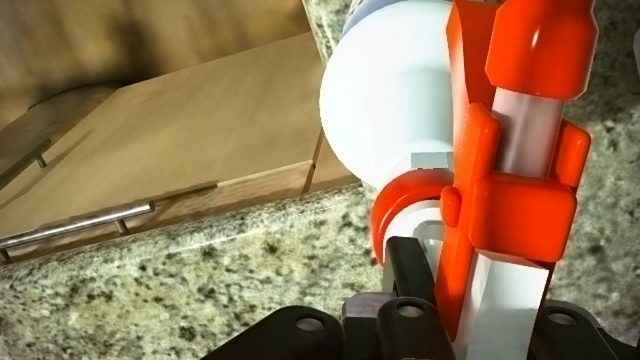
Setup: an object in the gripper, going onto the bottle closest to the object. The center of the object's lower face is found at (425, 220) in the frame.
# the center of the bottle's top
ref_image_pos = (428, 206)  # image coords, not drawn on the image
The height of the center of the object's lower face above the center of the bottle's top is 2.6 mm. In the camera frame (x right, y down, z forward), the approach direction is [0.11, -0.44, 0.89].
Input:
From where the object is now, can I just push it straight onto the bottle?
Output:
Not yet. Tilt the object's rear end 6 degrees to the left and 6 degrees further from the camera, pivoting on its leading end. Move the object 3 mm nearer to the camera. Then push it straight on.
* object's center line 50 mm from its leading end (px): (452, 305)
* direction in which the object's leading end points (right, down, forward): [0.02, -0.33, 0.94]
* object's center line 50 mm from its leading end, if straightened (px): (432, 326)
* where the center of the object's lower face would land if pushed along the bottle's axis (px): (425, 216)
